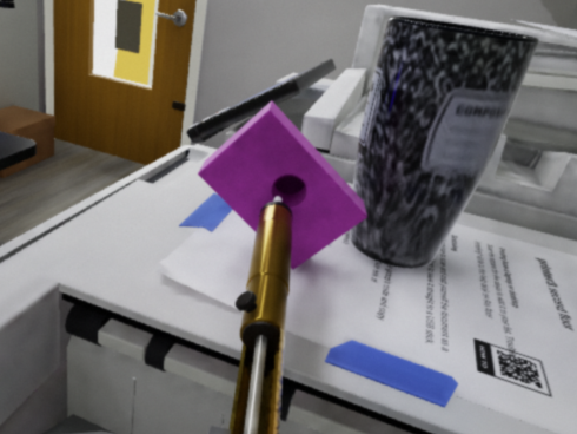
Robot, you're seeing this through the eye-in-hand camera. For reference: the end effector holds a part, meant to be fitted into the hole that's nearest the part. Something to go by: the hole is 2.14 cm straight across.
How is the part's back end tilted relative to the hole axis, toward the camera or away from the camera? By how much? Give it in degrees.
away, 2.9°
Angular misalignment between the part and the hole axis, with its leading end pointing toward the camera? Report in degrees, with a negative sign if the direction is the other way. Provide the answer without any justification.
+2.9
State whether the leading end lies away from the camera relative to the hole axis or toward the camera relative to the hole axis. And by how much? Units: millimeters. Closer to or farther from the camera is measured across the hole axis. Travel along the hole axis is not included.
away, 6.1 mm
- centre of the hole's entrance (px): [288, 191]
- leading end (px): [278, 199]
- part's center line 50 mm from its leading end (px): [272, 242]
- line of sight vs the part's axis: 26.9°
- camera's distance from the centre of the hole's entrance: 30.0 cm
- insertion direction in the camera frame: [0.14, -0.41, 0.90]
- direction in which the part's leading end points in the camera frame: [0.15, -0.45, 0.88]
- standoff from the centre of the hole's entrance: 0.4 mm
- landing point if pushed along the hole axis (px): [278, 199]
